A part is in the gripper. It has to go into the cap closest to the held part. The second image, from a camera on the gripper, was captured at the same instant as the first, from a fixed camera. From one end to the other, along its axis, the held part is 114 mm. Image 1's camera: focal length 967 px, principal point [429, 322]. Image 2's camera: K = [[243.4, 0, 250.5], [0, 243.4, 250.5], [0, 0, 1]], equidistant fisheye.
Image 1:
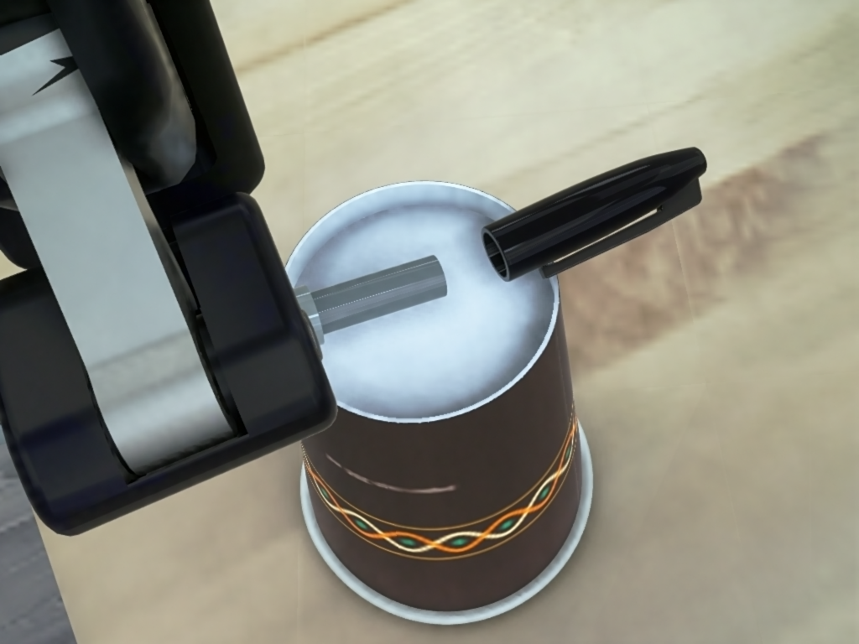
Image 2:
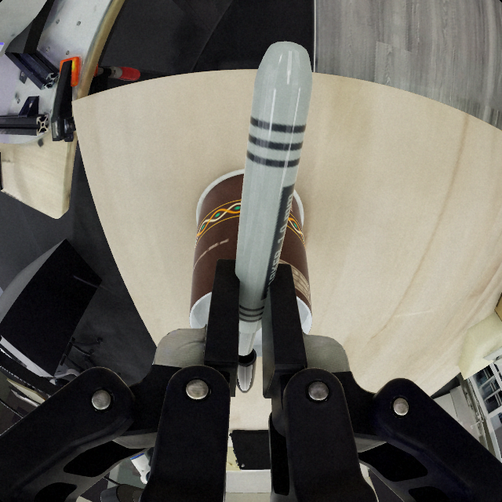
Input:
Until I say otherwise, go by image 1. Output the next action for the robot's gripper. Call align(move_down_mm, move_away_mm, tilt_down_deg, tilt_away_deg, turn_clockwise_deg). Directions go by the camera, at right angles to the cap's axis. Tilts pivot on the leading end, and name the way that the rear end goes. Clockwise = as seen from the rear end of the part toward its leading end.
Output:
align(1.1, 3.0, 7, 4, 0)
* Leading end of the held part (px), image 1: [438, 275]
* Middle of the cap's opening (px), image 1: [494, 255]
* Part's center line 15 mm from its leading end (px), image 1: [369, 297]
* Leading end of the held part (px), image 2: [243, 347]
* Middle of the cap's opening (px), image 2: [244, 355]
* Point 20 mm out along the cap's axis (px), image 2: [244, 334]
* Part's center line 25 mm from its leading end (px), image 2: [247, 321]
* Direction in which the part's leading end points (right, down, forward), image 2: [-0.09, 0.73, 0.68]
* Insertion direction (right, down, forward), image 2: [-0.02, 0.81, 0.59]
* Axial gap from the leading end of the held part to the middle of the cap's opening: 13.4 mm
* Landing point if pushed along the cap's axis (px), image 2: [243, 360]
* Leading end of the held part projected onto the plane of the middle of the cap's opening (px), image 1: [496, 248]
